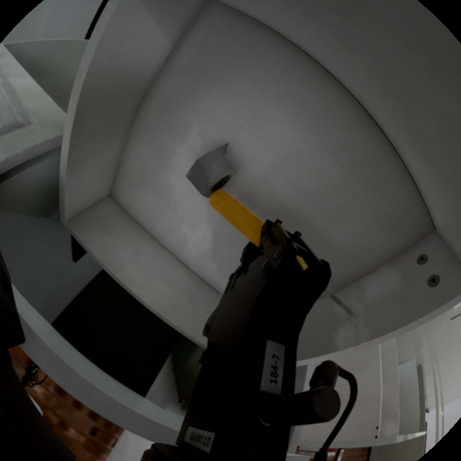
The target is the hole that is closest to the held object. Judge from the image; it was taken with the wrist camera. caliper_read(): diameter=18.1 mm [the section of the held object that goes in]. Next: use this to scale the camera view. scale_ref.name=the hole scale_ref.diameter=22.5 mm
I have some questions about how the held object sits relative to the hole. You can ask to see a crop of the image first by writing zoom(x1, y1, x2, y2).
zoom(190, 140, 320, 270)
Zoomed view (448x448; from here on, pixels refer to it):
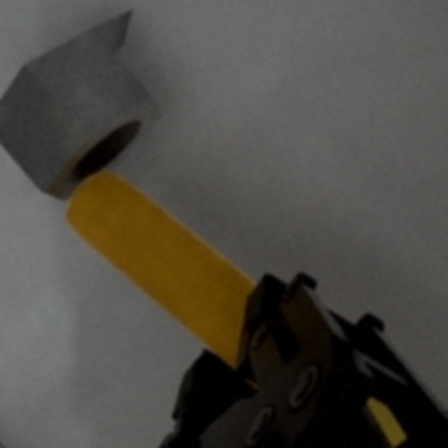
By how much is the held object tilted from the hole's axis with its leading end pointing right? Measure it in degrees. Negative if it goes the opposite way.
-9.7
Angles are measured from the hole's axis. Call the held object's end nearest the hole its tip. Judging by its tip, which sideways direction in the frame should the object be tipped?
Right
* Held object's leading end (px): (81, 191)
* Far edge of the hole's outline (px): (111, 161)
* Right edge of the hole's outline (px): (141, 122)
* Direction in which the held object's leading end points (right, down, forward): [-0.76, -0.64, 0.11]
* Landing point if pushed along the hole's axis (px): (72, 180)
